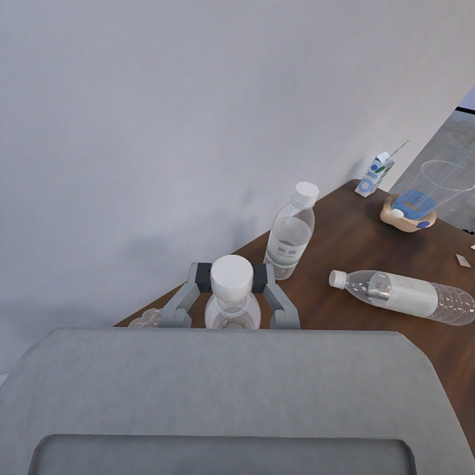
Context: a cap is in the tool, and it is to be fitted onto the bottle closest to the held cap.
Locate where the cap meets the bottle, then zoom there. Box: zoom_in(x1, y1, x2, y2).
zoom_in(190, 250, 290, 350)
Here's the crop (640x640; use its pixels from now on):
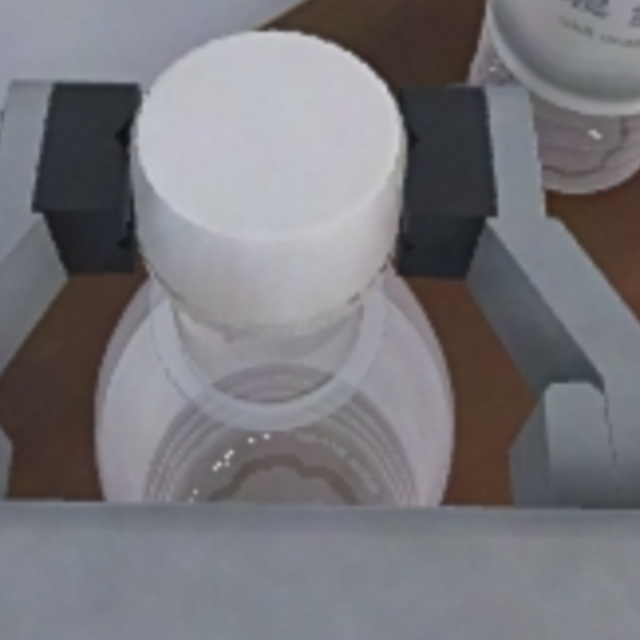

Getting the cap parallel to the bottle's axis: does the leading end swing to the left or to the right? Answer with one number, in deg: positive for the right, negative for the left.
2

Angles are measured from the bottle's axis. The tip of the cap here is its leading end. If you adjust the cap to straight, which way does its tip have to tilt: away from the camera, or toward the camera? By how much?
Away from the camera, 10 degrees

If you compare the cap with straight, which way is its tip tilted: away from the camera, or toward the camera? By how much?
Toward the camera, 10 degrees
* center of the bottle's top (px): x=268, y=301
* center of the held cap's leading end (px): x=268, y=221
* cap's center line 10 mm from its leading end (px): x=268, y=171
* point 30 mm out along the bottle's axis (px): x=263, y=211
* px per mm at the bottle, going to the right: 7.2
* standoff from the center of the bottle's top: 26.8 mm
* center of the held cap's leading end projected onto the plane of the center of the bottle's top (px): x=272, y=300
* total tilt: 10°
